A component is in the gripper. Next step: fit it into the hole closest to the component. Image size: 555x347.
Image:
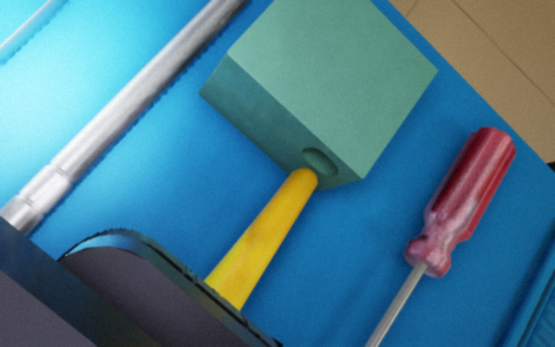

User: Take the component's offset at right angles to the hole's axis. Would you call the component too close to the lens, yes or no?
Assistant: No
